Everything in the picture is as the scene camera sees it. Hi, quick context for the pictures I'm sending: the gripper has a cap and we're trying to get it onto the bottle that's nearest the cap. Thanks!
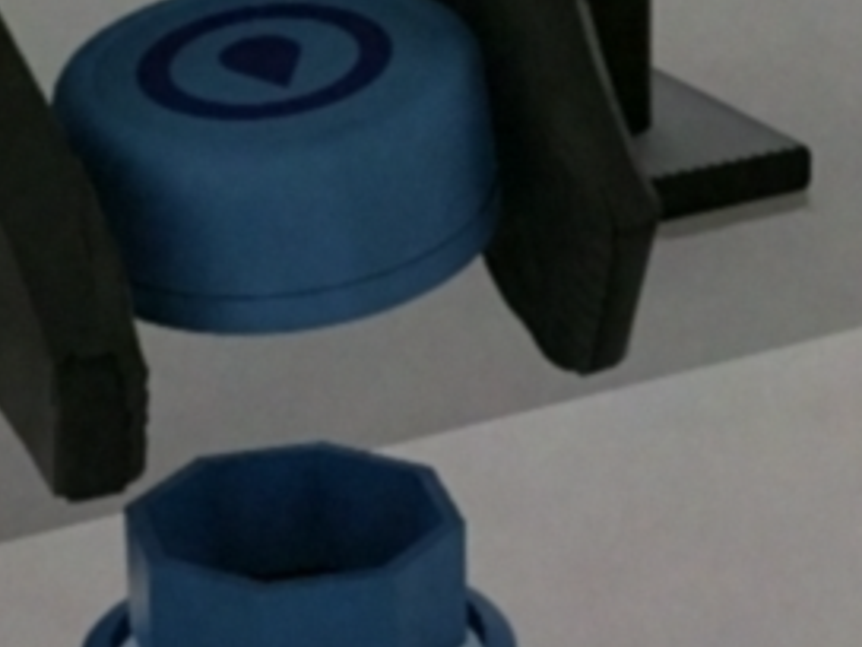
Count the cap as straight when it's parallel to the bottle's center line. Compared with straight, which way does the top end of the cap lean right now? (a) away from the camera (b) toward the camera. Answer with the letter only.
b
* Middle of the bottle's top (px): (294, 513)
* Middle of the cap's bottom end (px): (284, 225)
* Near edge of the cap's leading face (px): (290, 335)
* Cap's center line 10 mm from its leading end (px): (269, 102)
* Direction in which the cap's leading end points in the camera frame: [0.09, 0.90, 0.44]
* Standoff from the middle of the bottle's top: 22.7 mm
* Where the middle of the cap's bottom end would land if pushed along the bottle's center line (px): (294, 512)
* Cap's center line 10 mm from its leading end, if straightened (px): (280, 94)
